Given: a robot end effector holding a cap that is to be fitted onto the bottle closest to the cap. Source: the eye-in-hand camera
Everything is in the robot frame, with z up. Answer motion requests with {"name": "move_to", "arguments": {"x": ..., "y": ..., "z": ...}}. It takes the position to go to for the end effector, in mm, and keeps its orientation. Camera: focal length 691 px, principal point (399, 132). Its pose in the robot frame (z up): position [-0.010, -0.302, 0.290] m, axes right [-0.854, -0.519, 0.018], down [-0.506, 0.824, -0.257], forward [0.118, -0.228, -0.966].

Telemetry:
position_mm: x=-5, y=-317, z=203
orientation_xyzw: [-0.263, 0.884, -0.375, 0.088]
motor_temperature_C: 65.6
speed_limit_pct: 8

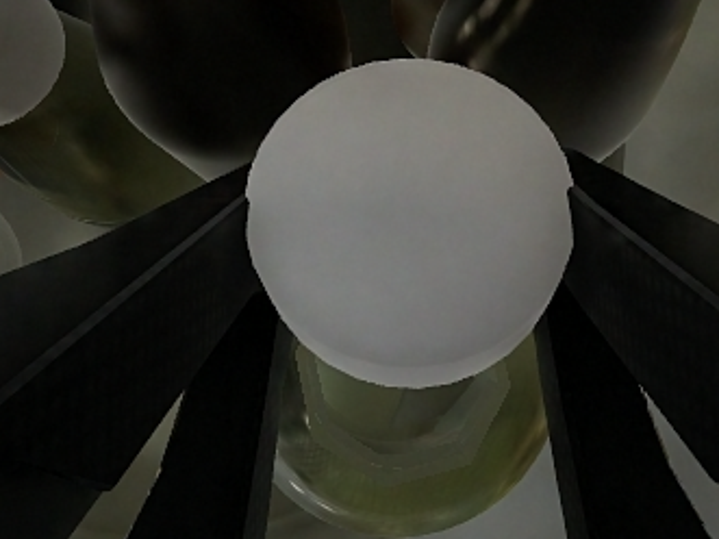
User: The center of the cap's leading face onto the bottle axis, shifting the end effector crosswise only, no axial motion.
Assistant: {"name": "move_to", "arguments": {"x": -12, "y": -304, "z": 203}}
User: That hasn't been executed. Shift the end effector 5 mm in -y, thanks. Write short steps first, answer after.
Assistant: Now at x=-5, y=-317, z=203
Move by x=0, y=-5, z=0
x: -5 + 0 = -5
y: -317 - 5 = -322
z: 203 + 0 = 203
Answer: {"name": "move_to", "arguments": {"x": -5, "y": -322, "z": 203}}
